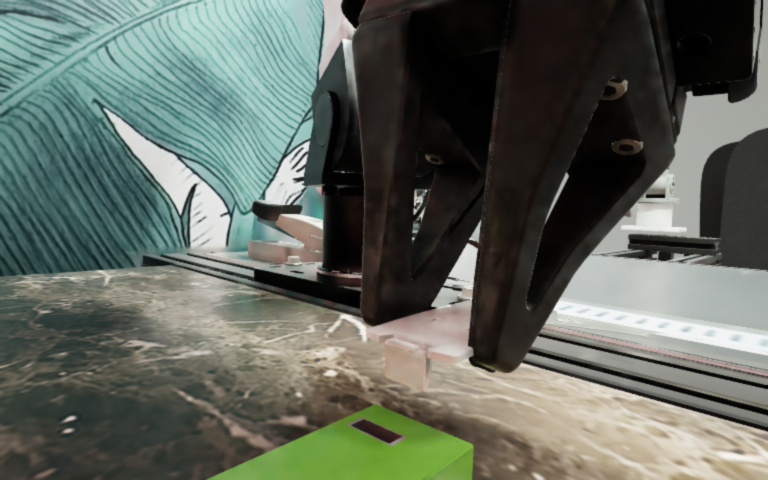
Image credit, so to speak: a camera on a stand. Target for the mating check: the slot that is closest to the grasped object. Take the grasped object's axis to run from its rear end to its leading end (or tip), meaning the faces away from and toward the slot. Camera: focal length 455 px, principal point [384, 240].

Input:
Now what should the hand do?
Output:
Move the grasped object 6.1 mm to the left. Then push it straight in.
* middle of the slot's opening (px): [376, 430]
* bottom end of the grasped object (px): [405, 384]
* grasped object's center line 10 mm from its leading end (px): [408, 339]
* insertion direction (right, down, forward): [-0.04, 1.00, 0.07]
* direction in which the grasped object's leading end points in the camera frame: [-0.05, 0.99, 0.09]
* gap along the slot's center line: 11.0 mm
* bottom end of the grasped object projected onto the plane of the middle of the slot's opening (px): [403, 433]
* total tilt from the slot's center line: 1°
